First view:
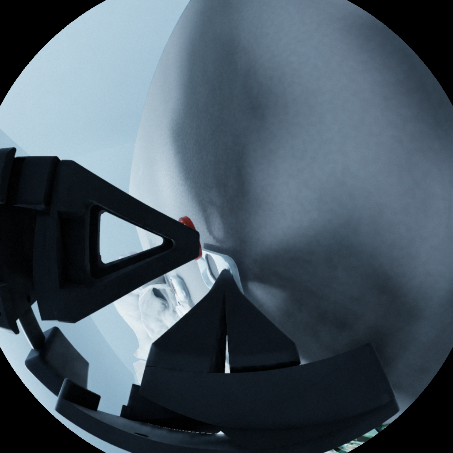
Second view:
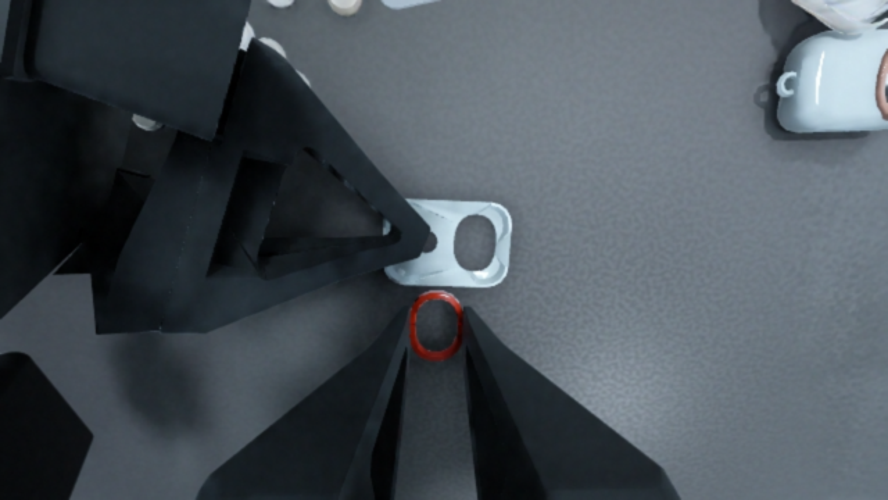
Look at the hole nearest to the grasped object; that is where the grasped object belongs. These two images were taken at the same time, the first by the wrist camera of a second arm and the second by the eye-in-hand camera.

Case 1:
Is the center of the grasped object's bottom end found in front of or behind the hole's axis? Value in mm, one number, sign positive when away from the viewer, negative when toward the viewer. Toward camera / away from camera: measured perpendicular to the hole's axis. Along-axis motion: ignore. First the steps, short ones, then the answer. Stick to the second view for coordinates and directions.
The second view: leading end at [436, 323], hole at [447, 244]
The first view: leading end at [192, 237], hole at [214, 274]
Let g be the gap along the axis, d the offset away from the second view's camera, and s the offset to the right in the second view
s ≈ -8.4 mm
In the second view it looks 29.0 mm out along the axis: 0.16 g + 0.96 d + 0.22 s = 29.0
In the first view it looks 2.4 mm out along the axis: 0.94 g - 0.1 d + 0.34 s = 2.4
Solving: g = 8.9 mm, d = 30.7 mm
So: 30.7
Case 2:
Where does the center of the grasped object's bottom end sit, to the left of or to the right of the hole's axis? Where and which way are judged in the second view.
Left
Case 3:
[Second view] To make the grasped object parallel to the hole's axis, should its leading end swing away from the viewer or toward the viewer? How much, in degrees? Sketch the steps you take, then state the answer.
Leading end at [436, 323]
10 mm back along its center line: [436, 334]
If it were straight, that would be at [436, 335]
The difference has a component of 0.5 px toward the viewer
At about 2.52 px/mm, that's 0.5 / 2.52 = 0.2 mm
Its rear end leans asin(0.2 / 10) = 1° that way, so its leading end points away from the viewer
So: Toward, 1°
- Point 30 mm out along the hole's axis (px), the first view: [176, 292]
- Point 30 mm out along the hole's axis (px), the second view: [452, 258]
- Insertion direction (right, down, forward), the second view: [-0.04, -0.17, 0.99]
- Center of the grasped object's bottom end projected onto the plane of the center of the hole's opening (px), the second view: [435, 315]
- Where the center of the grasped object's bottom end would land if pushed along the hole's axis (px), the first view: [204, 233]
